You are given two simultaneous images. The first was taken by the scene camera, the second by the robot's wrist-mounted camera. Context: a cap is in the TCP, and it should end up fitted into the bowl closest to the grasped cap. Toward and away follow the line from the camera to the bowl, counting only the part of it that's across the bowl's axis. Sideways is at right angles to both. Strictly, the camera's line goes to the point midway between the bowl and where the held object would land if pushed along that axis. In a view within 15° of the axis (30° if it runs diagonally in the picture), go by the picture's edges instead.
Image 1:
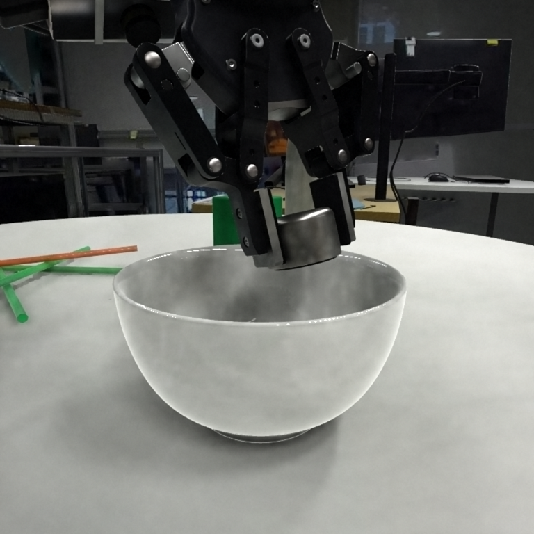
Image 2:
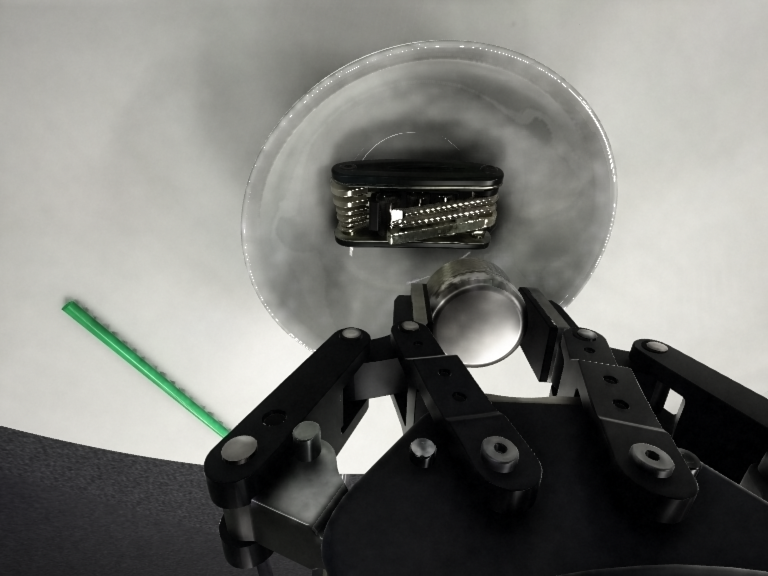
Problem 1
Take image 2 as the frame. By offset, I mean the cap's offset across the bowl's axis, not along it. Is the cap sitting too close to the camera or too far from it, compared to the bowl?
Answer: Too far
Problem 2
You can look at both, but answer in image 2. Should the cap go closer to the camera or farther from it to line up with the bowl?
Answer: Closer
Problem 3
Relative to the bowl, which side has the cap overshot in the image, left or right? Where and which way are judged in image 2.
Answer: Right
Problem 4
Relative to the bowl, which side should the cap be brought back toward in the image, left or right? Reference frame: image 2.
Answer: Left
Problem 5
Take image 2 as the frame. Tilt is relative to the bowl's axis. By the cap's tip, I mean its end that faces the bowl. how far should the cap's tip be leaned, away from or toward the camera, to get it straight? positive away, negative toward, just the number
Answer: -16°
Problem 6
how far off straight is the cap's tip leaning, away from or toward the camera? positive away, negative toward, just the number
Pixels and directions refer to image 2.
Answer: +16°
